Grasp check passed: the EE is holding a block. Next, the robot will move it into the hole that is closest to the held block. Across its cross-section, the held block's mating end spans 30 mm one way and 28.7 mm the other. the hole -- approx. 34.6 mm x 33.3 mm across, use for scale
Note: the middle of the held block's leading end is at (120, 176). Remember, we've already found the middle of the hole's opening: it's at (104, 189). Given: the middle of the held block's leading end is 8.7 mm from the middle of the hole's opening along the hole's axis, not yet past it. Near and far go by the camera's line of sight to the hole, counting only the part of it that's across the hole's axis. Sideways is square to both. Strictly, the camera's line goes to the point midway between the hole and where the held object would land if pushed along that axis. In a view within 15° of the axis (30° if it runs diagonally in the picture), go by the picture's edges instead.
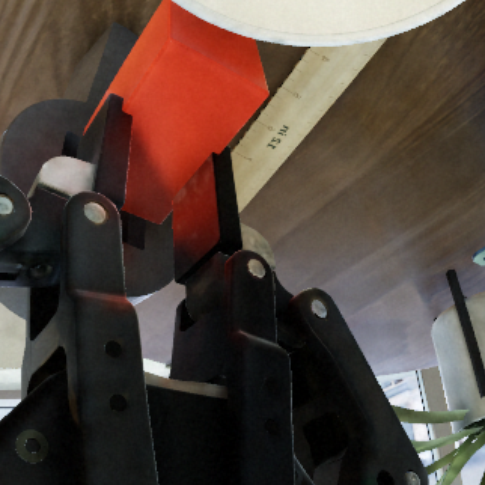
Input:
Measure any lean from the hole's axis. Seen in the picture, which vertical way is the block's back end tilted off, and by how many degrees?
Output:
Up, 8°

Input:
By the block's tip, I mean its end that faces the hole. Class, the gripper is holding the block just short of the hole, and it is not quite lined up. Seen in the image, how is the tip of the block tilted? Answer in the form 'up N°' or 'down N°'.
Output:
down 8°

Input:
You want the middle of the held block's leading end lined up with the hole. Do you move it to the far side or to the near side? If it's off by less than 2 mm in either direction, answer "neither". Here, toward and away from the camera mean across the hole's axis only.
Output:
neither

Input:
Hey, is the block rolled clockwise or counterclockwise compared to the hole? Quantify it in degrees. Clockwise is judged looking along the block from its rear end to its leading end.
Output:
2 degrees clockwise
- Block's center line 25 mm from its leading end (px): (160, 122)
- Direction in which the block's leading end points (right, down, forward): [-0.56, 0.61, 0.56]
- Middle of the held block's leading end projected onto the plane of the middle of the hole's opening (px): (105, 189)
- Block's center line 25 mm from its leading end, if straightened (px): (169, 132)
